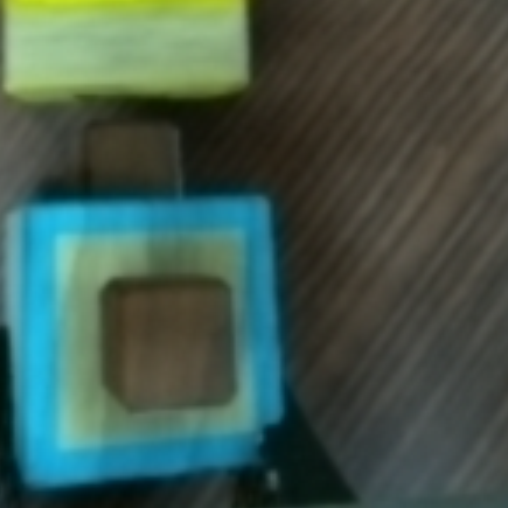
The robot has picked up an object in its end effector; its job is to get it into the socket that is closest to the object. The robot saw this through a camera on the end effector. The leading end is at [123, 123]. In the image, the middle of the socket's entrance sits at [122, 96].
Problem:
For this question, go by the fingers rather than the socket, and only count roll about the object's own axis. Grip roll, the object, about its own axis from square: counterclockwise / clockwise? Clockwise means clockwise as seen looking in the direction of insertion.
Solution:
Clockwise
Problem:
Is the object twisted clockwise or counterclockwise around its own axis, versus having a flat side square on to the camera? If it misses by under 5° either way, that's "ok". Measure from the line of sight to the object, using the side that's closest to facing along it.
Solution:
Clockwise
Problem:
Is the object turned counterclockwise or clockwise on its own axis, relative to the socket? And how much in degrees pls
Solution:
9° clockwise
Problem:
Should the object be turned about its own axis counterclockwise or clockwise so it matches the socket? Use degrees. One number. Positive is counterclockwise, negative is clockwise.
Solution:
9
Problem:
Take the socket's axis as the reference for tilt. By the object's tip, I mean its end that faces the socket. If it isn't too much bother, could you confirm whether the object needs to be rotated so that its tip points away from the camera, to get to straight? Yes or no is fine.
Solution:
No
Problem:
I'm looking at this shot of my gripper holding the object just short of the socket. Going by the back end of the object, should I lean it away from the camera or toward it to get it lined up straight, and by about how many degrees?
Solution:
Away from the camera, 7°
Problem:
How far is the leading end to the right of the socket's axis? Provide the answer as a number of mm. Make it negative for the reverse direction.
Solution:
0.1
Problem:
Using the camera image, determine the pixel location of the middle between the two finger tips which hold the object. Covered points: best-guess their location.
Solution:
[120, 346]
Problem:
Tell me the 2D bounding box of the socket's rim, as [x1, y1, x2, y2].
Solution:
[72, 93, 175, 98]
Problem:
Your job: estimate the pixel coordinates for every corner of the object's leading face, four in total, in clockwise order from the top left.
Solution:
[70, 129], [84, 117], [180, 117], [157, 128]
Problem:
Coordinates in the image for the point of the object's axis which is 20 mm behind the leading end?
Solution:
[127, 266]
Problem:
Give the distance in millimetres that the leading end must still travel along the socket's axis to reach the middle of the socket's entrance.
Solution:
4.0 mm
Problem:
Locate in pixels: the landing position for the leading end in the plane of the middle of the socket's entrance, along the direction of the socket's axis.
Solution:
[122, 95]
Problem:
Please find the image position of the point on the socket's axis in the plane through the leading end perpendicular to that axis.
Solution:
[122, 123]
